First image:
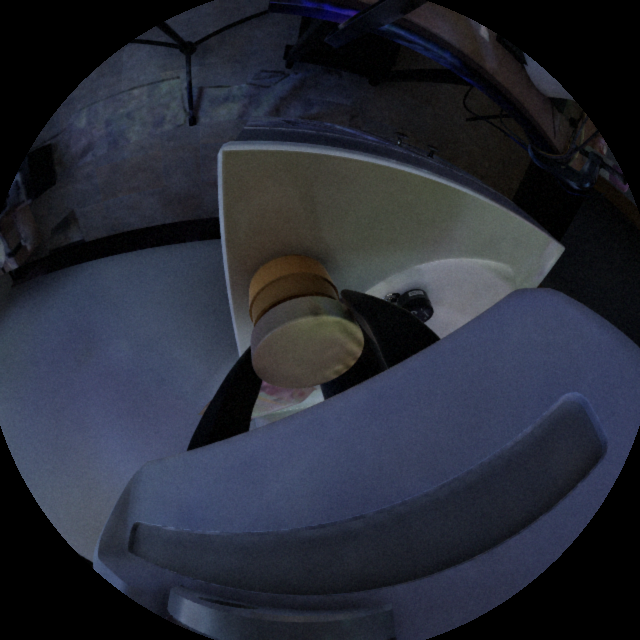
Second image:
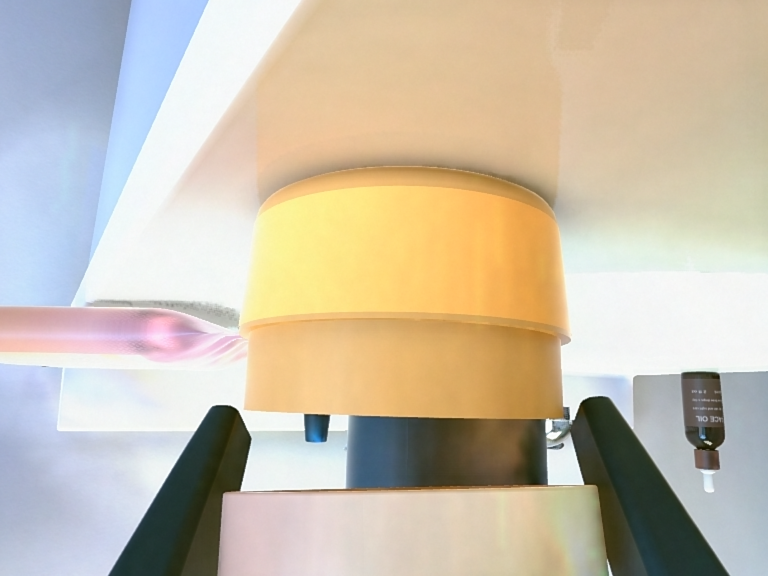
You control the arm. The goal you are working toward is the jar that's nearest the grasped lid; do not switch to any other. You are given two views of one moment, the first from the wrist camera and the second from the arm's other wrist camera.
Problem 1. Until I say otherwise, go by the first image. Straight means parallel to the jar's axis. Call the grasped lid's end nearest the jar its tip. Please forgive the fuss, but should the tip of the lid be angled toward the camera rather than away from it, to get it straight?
Yes
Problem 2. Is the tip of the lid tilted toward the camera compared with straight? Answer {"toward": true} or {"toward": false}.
{"toward": false}
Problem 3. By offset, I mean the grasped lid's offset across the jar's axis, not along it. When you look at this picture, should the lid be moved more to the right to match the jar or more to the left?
left
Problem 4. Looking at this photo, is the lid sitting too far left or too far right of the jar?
It's sitting too far right.
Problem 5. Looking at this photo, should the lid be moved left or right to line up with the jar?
It should be moved left.
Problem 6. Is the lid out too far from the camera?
No
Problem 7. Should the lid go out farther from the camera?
Yes
